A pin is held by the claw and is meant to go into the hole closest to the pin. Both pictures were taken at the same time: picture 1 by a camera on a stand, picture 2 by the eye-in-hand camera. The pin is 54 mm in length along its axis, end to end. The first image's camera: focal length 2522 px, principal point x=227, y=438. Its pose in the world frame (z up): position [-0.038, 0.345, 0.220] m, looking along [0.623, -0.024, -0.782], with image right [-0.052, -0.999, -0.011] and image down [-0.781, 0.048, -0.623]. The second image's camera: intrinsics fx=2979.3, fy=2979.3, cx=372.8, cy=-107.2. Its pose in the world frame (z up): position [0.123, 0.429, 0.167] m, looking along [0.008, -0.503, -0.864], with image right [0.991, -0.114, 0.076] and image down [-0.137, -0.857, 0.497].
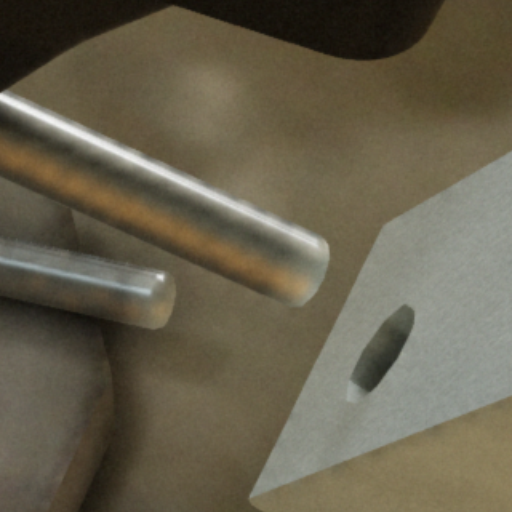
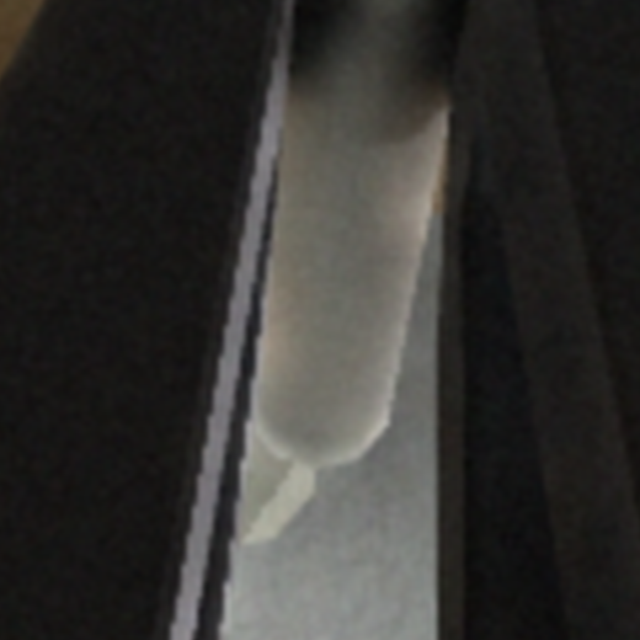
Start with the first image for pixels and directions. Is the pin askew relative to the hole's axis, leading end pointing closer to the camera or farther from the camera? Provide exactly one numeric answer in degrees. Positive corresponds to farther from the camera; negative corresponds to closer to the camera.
6
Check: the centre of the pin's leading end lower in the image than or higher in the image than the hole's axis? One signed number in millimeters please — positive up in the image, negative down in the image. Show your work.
Leading end at x=315, y=276, hole at x=380, y=353
Gap along the axis ≈ 8.6 mm
Pushed straight in, it lands at x=391, y=325
Its miss has a component of 29.3 px up in the image
Scale that way ≈ 10.87 px/mm
Offset = 29.3 / 10.87 = 2.7 mm
So: 2.7
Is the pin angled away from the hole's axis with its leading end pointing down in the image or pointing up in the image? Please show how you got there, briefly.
Leading end at x=315, y=276
30 mm back along its center line: x=22, y=142
If it were straight, that would be at x=39, y=99
The difference has a component of 45.5 px down in the image
At about 11.34 px/mm, that's 45.5 / 11.34 = 4.0 mm
Its rear end leans asin(4.0 / 30) = 8° that way, so its leading end points up in the image
So: up
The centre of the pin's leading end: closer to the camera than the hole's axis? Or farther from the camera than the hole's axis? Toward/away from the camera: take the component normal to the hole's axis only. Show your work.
The first image: leading end at x=315, y=276, hole at x=380, y=353
The second image: leading end at x=316, y=409, hole at x=219, y=449
Let g be the gap along the axis, d the offset away from the first image's camera, and s the offset downward in the first image
s ≈ -2.7 mm
In the first image it looks 8.8 mm out along the axis: 0.96 g + 0.28 d = 8.8
In the second image it looks 4.3 mm out along the axis: 0.36 g + 0.89 d + 0.26 s = 4.3
Solving: g = 8.5 mm, d = 2.2 mm
So: farther
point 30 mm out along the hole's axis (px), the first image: x=107, y=178
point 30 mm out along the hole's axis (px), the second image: x=347, y=237
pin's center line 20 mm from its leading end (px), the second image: x=339, y=251
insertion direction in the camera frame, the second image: [-0.23, 0.47, 0.85]
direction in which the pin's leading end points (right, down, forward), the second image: [-0.07, 0.50, 0.86]
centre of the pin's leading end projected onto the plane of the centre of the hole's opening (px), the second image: x=281, y=461
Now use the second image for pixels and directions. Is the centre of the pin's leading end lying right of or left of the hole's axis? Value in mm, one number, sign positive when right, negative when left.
3.4
